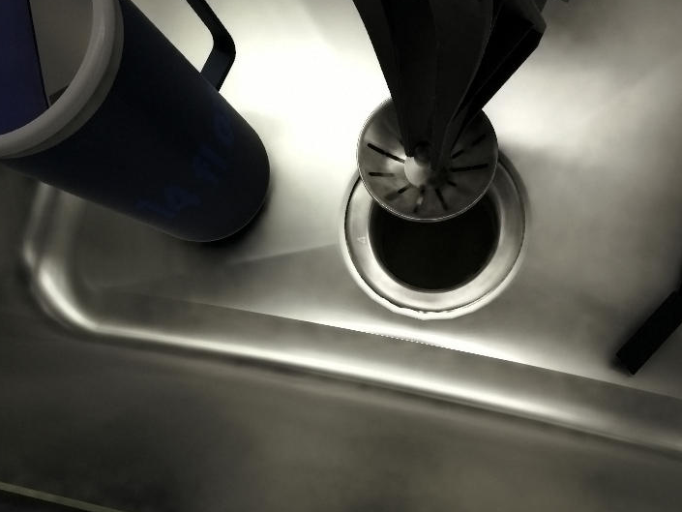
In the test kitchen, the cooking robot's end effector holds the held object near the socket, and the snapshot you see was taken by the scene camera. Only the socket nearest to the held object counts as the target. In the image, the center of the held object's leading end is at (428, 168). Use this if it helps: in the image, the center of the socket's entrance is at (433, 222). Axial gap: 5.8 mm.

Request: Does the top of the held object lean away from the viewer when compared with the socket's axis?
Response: Yes
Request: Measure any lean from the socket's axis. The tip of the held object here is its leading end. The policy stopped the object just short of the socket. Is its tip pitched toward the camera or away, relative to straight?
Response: Its tip is pitched toward the camera.
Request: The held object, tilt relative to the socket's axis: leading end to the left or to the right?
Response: Left
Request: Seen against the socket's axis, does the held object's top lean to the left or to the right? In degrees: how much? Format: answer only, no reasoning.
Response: 3.6° right
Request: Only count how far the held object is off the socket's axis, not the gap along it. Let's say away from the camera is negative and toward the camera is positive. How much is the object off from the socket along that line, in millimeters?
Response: -31.8 mm
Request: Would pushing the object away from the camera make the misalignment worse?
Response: Yes
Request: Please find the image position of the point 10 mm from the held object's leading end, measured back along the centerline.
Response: (427, 159)
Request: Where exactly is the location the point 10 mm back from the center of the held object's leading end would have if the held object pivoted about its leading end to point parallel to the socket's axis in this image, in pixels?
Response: (427, 160)
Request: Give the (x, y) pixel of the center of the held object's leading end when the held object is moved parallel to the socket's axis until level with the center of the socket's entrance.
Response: (429, 173)
